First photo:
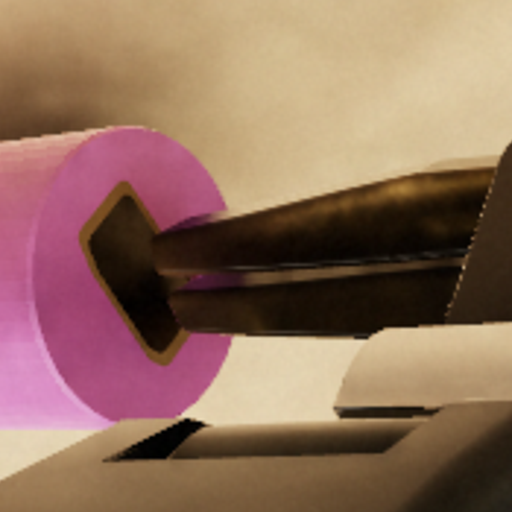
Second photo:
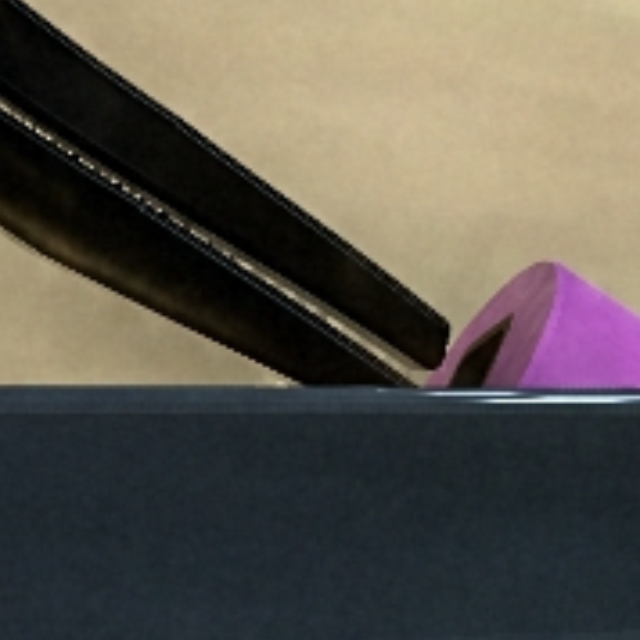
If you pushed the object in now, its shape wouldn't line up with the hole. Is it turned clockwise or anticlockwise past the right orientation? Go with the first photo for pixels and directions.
It's turned clockwise past it.
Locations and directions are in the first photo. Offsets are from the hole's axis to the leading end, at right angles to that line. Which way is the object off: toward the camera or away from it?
Away from the camera, 2.3 mm.
